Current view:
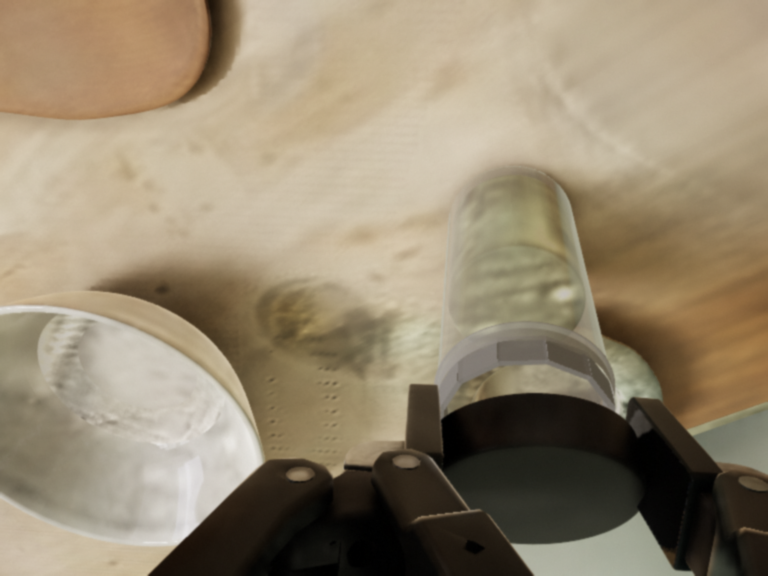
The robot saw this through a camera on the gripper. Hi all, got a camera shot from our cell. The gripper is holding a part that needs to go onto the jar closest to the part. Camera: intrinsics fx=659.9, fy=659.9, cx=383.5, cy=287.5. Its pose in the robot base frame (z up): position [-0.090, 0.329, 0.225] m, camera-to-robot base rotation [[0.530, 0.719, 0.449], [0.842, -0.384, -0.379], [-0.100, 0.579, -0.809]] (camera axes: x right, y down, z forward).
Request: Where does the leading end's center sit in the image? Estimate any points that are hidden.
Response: (528, 451)
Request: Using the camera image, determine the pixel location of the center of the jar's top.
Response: (525, 425)
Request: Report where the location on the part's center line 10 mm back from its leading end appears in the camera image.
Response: (531, 490)
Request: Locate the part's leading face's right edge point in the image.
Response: (637, 447)
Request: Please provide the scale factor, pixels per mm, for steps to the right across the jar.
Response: 4.1
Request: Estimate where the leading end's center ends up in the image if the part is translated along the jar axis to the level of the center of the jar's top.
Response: (526, 427)
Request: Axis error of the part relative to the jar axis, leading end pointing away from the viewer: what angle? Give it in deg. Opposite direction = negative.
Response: -11.2
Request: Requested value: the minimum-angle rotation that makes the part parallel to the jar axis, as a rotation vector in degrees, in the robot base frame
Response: [-5, -10, 0]
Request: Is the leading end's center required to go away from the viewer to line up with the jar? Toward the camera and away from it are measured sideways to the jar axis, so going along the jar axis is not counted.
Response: No
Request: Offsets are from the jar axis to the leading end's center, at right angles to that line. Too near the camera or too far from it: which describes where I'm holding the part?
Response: Too far from it.
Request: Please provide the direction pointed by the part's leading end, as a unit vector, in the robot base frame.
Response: [-0.18, 0.08, -0.98]
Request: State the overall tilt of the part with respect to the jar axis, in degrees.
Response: 11.2
